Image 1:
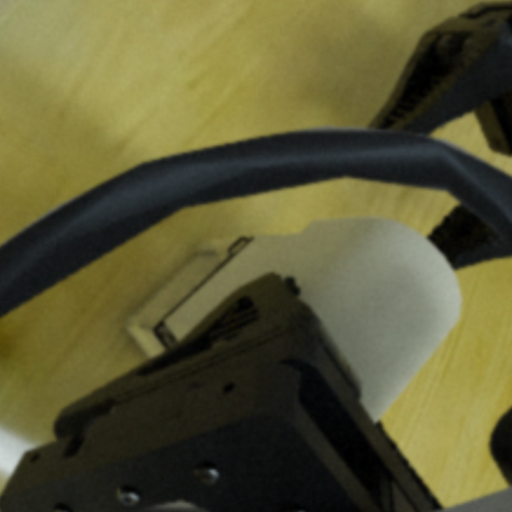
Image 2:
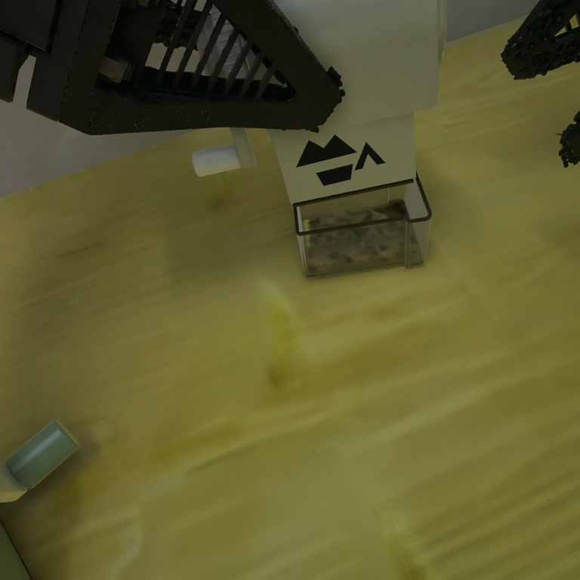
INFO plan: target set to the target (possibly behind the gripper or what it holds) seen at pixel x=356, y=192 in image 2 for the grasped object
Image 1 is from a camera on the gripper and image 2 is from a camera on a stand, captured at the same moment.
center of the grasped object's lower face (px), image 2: [345, 159]
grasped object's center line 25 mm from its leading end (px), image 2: [336, 105]
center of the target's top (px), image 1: [231, 322]
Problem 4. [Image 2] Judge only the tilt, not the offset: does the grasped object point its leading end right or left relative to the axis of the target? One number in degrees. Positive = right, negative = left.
3
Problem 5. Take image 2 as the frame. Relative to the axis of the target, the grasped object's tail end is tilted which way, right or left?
left
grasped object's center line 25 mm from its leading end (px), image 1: [283, 332]
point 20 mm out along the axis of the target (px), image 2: [353, 154]
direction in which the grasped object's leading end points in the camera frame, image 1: [-0.53, 0.08, 0.85]
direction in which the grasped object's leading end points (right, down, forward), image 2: [0.21, 0.64, 0.73]
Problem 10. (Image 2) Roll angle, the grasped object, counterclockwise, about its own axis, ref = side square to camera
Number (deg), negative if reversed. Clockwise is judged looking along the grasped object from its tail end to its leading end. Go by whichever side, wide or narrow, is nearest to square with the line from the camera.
2
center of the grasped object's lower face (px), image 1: [244, 325]
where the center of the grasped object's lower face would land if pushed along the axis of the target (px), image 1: [221, 322]
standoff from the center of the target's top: 15.8 mm
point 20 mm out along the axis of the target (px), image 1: [260, 326]
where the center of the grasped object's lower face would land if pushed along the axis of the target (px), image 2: [348, 189]
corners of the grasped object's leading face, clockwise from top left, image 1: [160, 319], [254, 234], [316, 329], [234, 415]
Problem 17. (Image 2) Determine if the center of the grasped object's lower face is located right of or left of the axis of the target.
left
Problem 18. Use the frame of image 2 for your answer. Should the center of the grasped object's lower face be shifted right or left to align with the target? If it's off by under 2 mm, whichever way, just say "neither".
right
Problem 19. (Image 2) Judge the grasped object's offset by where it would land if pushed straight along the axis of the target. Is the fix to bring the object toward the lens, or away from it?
Toward the lens, 2.9 mm.
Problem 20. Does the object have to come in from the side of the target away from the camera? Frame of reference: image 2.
Yes
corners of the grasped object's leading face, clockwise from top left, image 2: [285, 141], [392, 117], [416, 182], [291, 208]
